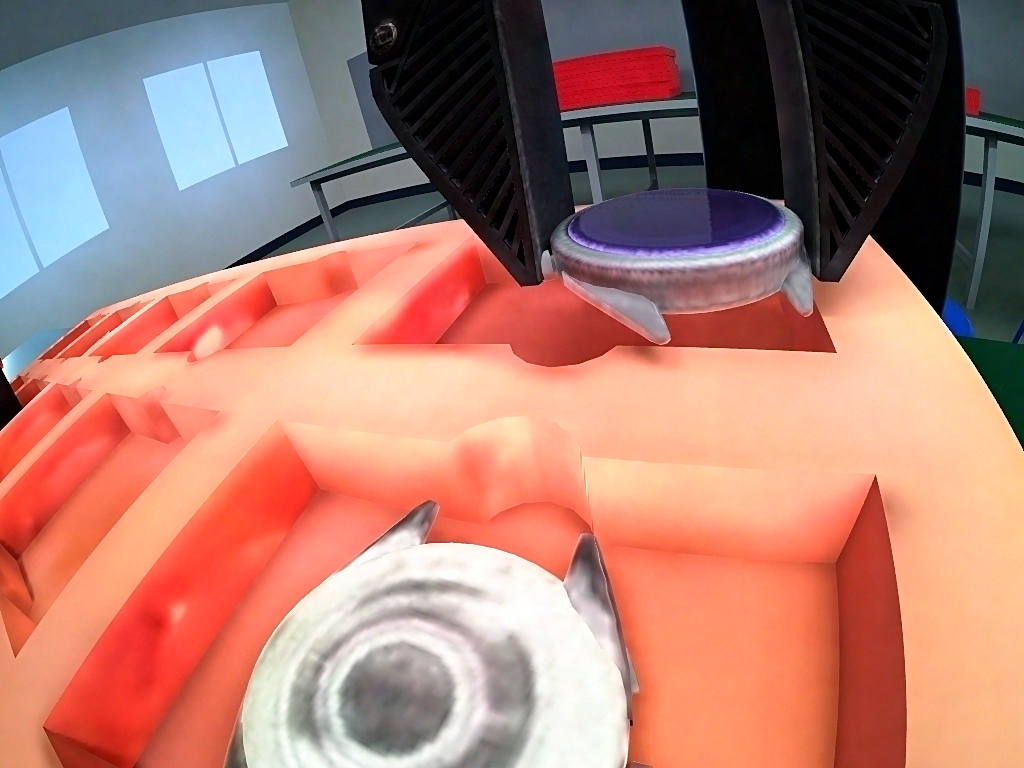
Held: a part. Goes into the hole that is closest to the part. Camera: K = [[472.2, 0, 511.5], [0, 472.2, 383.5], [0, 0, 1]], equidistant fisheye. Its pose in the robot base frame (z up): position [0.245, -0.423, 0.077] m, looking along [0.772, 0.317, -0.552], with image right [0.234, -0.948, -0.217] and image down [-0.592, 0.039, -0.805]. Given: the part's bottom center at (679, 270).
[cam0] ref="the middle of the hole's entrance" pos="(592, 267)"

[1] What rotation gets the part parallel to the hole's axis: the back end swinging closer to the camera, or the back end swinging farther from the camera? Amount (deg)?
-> 0°
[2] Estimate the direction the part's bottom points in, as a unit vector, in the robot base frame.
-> [0.01, -0.01, -1.00]
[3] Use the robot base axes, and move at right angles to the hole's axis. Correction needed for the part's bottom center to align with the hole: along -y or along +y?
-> +y
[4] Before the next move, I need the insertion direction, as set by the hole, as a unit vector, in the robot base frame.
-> [0.00, 0.00, -1.00]
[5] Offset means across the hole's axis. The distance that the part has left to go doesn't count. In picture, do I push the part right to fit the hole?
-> No
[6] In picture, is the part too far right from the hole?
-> Yes
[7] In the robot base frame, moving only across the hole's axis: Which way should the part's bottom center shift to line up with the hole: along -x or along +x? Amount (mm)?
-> 10.9 mm +x
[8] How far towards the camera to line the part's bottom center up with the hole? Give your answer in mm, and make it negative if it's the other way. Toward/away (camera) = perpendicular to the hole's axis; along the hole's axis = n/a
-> -11.7
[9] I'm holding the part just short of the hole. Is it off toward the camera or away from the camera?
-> It's off toward the camera.
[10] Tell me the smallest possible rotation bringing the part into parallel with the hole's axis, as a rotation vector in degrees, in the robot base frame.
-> [0, 0, 0]
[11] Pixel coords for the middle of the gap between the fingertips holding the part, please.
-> (680, 273)
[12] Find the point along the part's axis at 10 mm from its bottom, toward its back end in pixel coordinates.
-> (675, 214)
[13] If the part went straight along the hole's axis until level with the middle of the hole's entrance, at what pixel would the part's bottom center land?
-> (680, 284)
